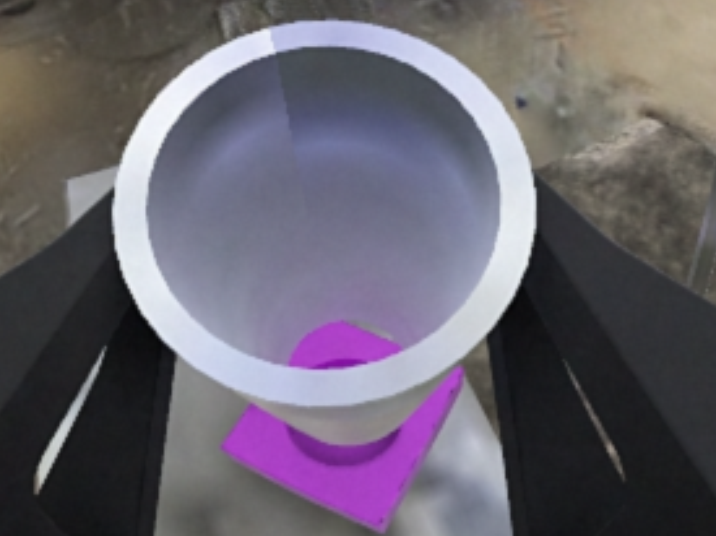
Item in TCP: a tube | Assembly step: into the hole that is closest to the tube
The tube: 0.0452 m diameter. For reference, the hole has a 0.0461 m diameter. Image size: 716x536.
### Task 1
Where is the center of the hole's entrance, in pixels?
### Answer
(343, 411)
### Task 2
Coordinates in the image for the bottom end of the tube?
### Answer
(348, 376)
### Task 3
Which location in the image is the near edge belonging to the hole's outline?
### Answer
(363, 463)
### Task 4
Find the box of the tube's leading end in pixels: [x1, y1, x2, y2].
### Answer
[274, 309, 421, 445]
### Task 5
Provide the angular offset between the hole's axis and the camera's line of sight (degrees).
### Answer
17.0
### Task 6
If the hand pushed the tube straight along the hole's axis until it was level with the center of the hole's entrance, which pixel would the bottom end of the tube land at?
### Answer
(364, 424)
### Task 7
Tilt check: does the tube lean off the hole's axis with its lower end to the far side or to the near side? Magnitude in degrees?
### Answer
12.8° to the far side
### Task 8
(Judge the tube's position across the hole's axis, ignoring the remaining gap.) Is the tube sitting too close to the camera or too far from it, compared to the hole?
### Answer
Too close
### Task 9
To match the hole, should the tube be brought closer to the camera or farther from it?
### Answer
Farther
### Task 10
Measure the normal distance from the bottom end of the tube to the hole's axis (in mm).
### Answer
9.7
